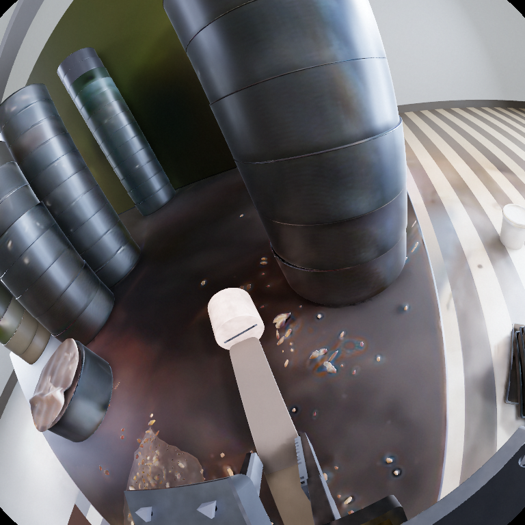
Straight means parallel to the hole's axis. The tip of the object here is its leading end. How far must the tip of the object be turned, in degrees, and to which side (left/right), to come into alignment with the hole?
3 degrees, left

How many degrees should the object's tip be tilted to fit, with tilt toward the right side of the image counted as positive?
-3°

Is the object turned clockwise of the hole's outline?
Yes.
